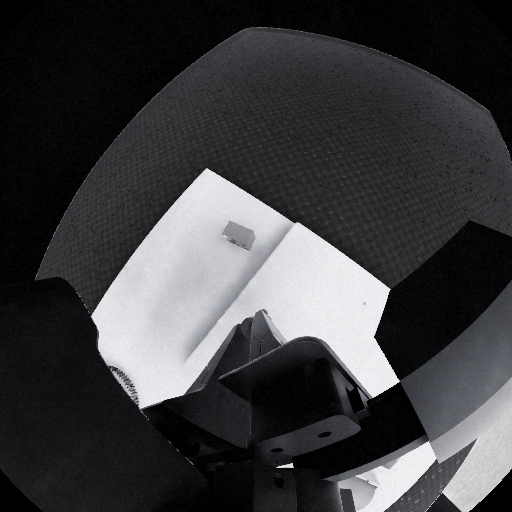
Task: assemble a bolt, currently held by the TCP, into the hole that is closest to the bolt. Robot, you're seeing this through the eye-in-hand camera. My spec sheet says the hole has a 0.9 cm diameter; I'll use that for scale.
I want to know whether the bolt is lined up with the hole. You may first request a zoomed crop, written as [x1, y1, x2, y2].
[220, 250, 320, 350]
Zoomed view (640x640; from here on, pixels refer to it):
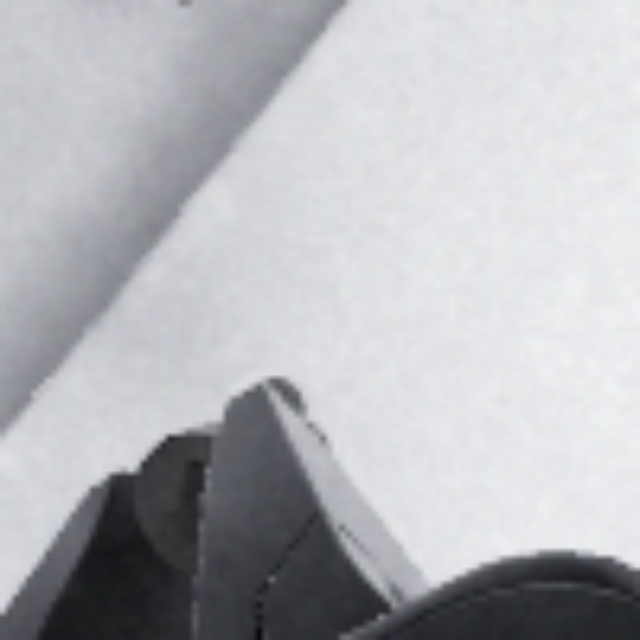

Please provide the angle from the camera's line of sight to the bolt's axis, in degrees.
20 degrees

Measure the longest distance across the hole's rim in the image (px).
78 px

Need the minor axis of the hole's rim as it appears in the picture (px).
76 px

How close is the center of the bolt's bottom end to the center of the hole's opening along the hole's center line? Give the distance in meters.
Can't tell exactly when looking along the axis: roughly 0.0030 to 0.0210 m. A side view would settle it.

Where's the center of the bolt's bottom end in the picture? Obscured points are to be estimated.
[296, 455]

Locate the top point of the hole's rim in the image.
[265, 373]

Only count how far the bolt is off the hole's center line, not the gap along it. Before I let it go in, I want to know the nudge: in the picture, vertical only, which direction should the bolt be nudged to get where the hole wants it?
Up

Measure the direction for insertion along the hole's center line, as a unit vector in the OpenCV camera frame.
[0.11, 0.26, 0.96]

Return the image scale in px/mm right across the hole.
8.7

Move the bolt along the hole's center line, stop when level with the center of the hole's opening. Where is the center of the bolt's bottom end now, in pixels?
[304, 453]

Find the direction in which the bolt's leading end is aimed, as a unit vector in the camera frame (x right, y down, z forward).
[0.35, 0.12, 0.93]

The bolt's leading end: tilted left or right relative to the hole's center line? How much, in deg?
right, 14 degrees

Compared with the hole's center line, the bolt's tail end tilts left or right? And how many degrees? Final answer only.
left, 14 degrees

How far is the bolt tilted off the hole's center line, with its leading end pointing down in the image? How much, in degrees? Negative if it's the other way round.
-8

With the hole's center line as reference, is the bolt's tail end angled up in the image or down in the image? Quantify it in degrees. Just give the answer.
down, 8 degrees

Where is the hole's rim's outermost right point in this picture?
[305, 411]

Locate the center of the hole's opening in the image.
[265, 412]

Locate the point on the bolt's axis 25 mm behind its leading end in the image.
[210, 497]

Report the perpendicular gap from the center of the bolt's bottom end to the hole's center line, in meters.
0.0066 m
